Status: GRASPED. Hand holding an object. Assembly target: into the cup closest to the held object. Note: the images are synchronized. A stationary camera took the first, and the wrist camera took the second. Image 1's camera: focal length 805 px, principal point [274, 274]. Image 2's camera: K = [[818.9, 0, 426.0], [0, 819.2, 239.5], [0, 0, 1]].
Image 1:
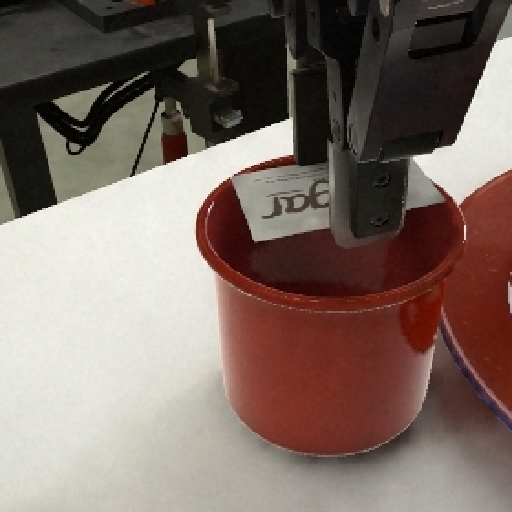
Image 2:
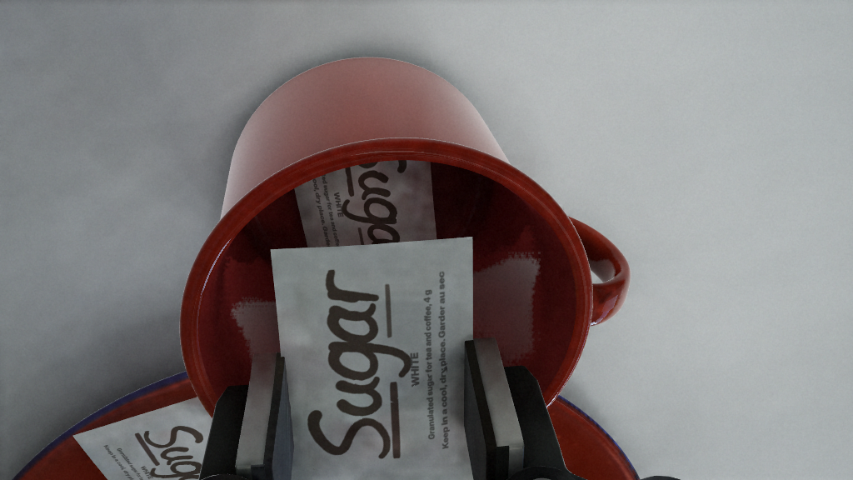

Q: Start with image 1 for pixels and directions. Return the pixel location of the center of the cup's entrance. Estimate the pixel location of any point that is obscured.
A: [330, 217]
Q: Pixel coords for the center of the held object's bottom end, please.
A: [326, 193]
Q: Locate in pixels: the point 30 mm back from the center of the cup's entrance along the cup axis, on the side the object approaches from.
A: [332, 138]
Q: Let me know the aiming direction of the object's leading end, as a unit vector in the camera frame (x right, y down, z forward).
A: [0.09, 0.78, 0.62]
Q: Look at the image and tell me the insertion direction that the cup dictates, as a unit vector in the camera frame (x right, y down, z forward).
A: [0.02, 0.79, 0.61]
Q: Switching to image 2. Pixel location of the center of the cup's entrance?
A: [394, 336]
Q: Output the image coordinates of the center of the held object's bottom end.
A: [382, 363]
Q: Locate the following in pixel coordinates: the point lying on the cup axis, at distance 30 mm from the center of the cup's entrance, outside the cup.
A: [413, 430]
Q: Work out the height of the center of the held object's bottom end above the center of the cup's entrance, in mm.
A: 12.6
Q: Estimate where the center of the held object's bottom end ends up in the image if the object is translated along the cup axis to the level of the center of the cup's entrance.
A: [376, 328]
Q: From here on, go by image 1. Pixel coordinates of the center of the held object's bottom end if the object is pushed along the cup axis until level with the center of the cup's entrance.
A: [325, 225]
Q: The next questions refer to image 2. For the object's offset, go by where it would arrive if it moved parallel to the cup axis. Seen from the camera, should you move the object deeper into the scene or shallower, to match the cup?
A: Deeper
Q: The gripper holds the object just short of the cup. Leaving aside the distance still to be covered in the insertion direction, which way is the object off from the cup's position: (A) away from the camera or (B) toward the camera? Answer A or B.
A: B
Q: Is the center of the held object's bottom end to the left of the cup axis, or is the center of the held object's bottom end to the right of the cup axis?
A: Left
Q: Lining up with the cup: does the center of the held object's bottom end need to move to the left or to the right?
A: Right
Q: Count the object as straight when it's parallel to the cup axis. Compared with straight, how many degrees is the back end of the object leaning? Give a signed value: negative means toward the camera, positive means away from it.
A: -4°
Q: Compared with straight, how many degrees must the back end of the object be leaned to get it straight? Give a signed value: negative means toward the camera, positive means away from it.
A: +4°
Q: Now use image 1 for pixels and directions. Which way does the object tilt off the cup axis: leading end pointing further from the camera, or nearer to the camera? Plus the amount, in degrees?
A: 1° further
